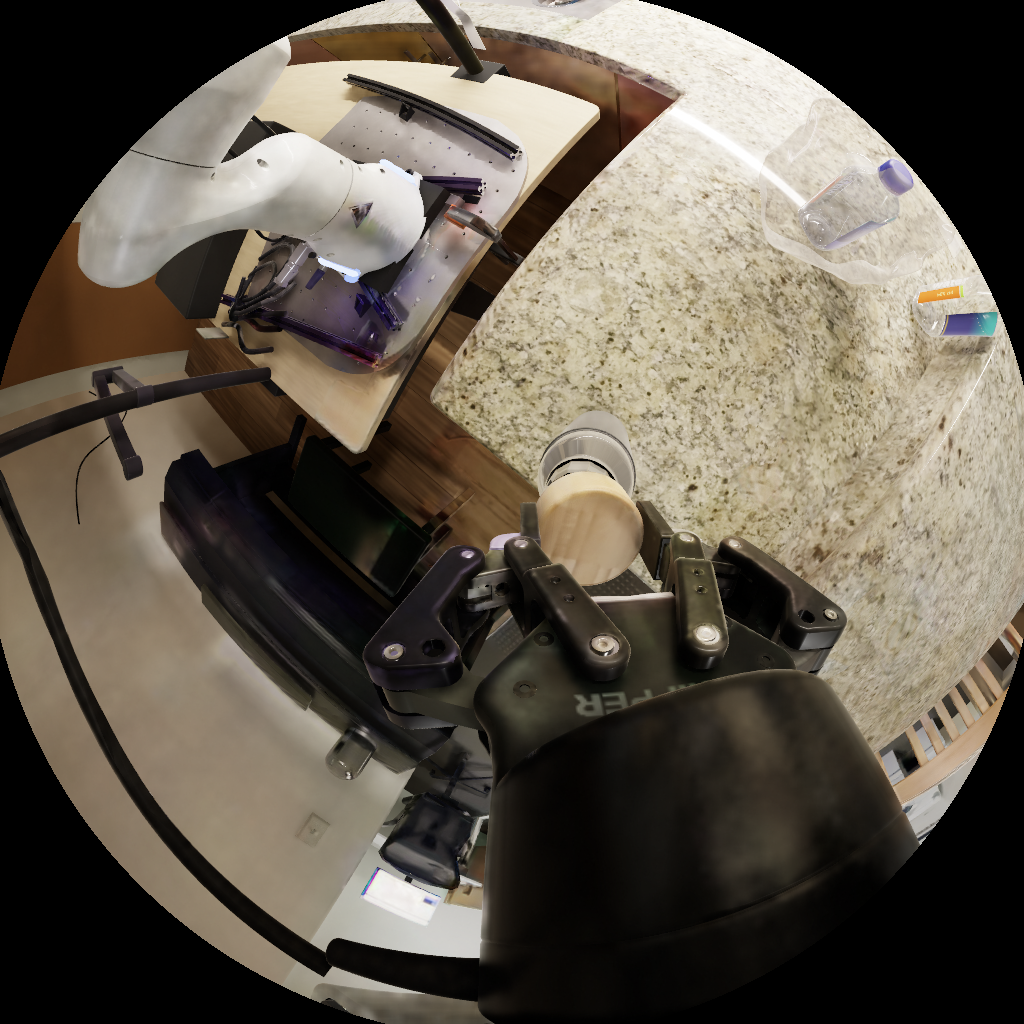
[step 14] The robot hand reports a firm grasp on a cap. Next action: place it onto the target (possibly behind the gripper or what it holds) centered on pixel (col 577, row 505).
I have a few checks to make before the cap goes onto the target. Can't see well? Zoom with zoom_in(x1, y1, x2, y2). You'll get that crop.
zoom_in(480, 430, 680, 630)
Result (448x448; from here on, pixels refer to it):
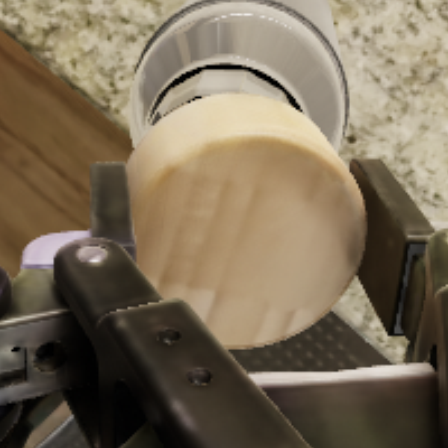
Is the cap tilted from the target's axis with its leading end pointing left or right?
Left
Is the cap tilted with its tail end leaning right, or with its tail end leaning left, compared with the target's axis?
Right
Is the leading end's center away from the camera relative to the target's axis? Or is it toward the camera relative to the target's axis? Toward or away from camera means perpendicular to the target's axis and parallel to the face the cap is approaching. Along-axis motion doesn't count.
Toward
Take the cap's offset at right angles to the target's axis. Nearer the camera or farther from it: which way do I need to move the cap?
Farther from it.
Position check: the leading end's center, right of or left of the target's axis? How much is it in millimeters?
Right, 4.6 mm
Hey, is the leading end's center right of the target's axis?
Yes
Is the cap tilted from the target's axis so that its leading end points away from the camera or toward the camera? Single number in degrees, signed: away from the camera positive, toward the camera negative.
0
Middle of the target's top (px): (218, 169)
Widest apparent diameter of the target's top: 170 px
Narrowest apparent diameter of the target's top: 159 px
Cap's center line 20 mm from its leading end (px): (246, 242)
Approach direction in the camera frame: [0.27, -0.35, 0.90]
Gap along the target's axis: 25.6 mm
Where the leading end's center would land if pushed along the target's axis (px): (239, 161)
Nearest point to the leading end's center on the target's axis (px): (206, 207)
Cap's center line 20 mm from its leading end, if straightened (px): (221, 235)
